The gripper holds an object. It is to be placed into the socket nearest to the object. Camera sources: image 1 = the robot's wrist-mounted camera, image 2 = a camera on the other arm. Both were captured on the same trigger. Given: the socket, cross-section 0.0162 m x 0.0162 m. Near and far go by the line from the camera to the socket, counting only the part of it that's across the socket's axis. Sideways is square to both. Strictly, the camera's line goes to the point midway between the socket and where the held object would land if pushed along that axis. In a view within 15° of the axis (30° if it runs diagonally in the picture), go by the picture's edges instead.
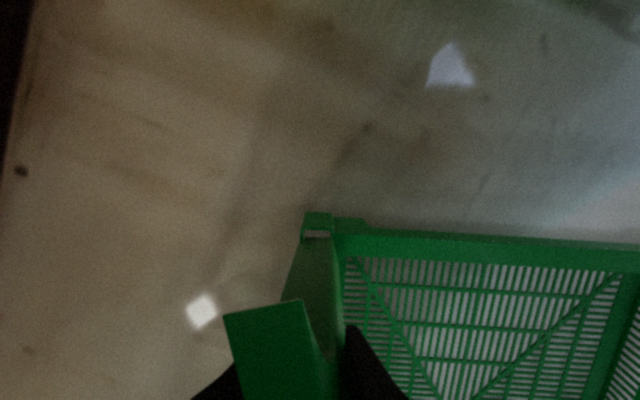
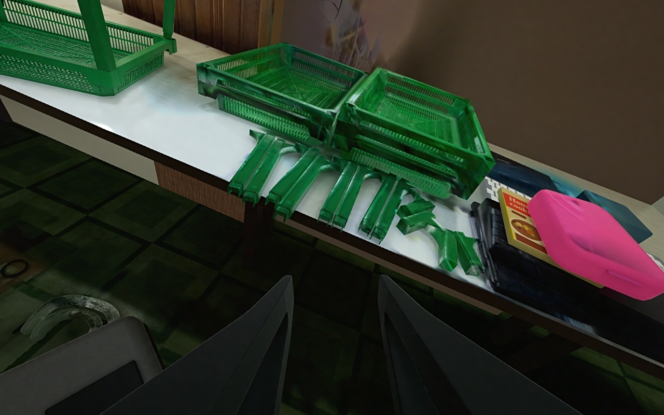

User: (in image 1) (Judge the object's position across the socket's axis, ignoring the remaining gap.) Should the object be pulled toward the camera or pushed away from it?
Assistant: pulled

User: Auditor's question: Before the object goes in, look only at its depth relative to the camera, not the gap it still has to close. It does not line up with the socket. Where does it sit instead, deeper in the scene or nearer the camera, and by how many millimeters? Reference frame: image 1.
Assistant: Deeper in the scene, 4 mm

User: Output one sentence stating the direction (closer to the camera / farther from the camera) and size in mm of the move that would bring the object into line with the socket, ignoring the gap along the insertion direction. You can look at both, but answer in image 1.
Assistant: Move it 4 mm closer to the camera.

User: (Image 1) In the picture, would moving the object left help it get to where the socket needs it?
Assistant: Yes

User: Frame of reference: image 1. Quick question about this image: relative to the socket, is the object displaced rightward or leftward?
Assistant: It's displaced rightward.

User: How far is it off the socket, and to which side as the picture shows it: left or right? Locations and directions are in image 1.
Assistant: 2 mm to the right

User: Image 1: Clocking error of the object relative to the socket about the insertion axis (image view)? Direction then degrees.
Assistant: CCW 15.5 deg

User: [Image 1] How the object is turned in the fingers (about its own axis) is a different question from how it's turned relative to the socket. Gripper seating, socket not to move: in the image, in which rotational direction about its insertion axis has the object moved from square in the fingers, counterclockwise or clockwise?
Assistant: Counterclockwise

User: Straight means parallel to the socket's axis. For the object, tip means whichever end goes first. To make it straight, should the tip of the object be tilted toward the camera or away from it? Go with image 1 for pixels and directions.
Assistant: The tip should be tilted 10.8° toward the camera.

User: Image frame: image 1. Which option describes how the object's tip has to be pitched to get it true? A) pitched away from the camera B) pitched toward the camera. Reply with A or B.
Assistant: B

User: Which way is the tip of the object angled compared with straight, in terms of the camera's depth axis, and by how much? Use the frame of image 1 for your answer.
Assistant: Away from the camera, 10.8°
